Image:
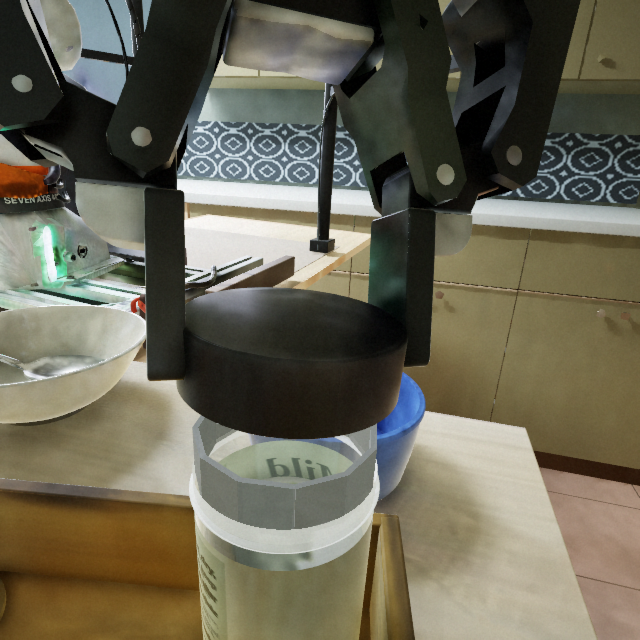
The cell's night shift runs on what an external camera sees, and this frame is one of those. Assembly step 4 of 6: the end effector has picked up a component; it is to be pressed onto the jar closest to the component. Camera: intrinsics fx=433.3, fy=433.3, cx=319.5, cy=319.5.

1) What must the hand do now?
Tilt the component's upper end 3.0 deg left, pivoting on its leading end. Then push it straight on.
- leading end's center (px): (289, 377)
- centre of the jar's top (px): (287, 423)
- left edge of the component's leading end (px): (179, 370)
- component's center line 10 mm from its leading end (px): (293, 338)
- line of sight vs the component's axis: 63.8 deg
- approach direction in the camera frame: [-0.05, 0.94, 0.34]
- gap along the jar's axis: 13 mm
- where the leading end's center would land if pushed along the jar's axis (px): (288, 423)
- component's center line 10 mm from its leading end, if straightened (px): (290, 339)
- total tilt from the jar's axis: 3.4 deg
